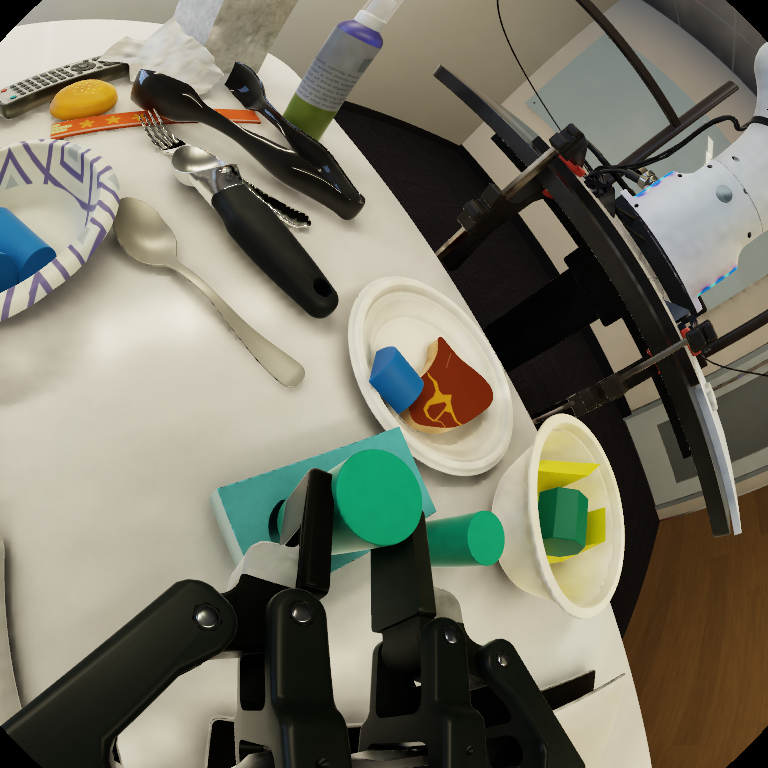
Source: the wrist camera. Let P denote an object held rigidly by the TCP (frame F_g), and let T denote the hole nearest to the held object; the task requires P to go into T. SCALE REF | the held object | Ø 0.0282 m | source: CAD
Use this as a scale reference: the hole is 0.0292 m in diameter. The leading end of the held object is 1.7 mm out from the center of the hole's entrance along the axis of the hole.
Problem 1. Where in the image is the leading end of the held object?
(309, 524)
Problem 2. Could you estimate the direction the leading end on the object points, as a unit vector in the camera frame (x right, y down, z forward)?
[-0.52, 0.46, 0.71]
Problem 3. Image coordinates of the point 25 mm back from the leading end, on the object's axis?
(333, 515)
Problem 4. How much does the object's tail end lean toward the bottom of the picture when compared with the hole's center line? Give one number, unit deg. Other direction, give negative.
-4
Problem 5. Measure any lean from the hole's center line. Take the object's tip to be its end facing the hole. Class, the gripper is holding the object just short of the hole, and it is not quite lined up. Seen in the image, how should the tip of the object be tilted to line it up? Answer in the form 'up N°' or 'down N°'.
up 4°
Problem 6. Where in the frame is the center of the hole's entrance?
(302, 527)
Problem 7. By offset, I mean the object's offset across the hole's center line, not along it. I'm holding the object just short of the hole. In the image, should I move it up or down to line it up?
down
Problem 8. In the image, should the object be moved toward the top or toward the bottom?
Bottom
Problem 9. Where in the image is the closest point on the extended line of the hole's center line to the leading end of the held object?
(303, 527)
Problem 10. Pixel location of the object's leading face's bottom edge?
(316, 556)
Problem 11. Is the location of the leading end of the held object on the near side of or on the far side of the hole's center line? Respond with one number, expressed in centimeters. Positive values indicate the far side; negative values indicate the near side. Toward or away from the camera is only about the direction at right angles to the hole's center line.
+0.30
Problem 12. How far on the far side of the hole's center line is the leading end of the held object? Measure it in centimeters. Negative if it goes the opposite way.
+0.30
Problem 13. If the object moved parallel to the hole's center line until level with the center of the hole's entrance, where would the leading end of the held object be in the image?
(308, 524)
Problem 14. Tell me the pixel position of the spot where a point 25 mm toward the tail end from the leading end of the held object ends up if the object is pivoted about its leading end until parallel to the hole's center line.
(335, 520)
